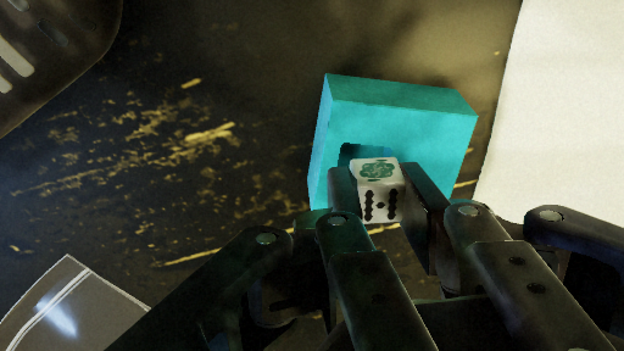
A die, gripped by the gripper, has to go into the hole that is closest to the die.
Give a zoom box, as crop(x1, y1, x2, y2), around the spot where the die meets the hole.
crop(310, 100, 440, 230)
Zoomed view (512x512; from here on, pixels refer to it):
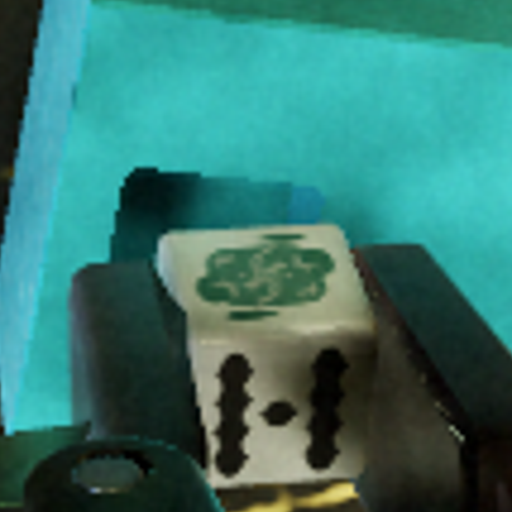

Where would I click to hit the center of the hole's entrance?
(207, 266)

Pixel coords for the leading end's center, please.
(244, 298)

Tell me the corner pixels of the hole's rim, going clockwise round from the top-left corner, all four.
(126, 166), (329, 187), (283, 359), (90, 342)

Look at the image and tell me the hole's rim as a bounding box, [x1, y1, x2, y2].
[90, 166, 329, 359]

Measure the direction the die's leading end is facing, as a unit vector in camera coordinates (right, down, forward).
[-0.09, -0.56, 0.82]

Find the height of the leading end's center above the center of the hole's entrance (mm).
3.0 mm

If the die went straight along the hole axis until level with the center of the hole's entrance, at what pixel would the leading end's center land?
(238, 281)

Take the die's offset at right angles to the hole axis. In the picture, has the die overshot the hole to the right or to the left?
It has overshot to the right.

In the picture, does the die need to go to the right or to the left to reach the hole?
It needs to go to the left.

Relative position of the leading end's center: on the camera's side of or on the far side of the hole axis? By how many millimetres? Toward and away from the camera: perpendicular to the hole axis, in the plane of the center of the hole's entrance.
far side, 2.5 mm

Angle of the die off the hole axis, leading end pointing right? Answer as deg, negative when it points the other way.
0

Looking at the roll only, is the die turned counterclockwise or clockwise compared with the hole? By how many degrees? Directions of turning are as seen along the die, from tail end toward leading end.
counterclockwise, 9°
